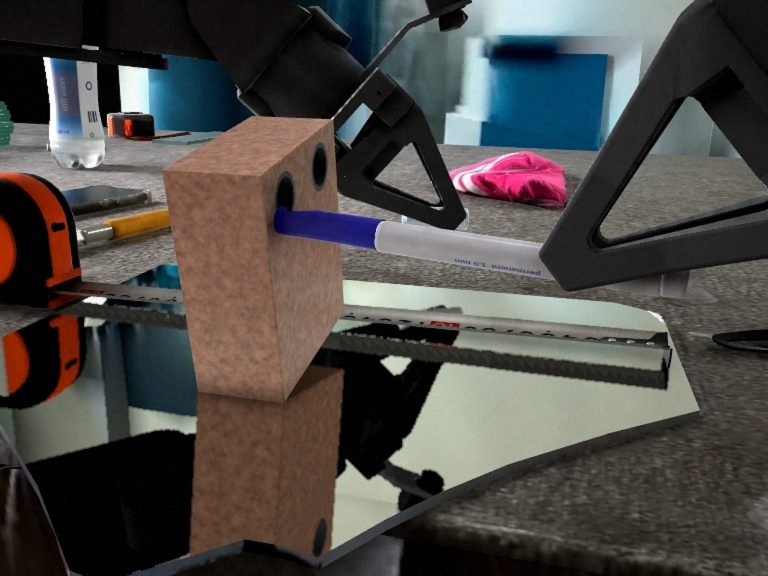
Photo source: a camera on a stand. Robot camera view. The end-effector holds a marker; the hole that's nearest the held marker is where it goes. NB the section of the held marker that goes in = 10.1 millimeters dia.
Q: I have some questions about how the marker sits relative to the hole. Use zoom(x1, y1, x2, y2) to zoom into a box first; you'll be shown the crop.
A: zoom(240, 120, 420, 300)
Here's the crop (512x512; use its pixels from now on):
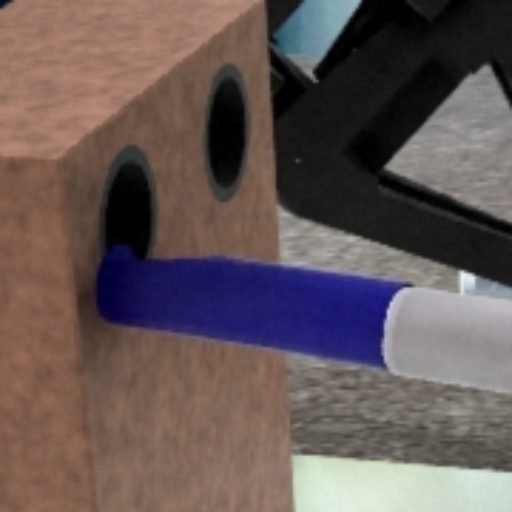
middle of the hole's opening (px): [129, 222]
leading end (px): [117, 282]
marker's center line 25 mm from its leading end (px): [299, 310]
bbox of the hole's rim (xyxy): [104, 160, 152, 284]
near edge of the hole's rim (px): [105, 220]
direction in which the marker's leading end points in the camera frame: [-0.91, -0.16, 0.37]
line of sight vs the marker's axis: 60°
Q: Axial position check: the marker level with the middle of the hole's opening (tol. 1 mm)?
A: yes
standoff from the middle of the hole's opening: 1 mm
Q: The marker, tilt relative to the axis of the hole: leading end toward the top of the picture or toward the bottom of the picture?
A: up
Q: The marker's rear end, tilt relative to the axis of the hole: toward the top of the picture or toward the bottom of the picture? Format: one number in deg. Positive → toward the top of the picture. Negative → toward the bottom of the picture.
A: -4
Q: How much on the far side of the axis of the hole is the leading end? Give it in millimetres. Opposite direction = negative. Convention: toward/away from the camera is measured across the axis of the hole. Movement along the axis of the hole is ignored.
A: -5
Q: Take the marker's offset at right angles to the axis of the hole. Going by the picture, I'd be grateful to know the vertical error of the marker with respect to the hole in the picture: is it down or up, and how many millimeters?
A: Down, 7 mm
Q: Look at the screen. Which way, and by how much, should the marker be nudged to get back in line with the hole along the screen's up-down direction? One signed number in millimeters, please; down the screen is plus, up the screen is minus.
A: -7 mm
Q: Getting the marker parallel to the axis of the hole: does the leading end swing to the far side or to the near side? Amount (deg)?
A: 8° to the near side
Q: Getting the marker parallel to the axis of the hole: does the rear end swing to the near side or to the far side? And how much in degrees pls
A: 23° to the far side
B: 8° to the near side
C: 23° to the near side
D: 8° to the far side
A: D
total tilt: 9°
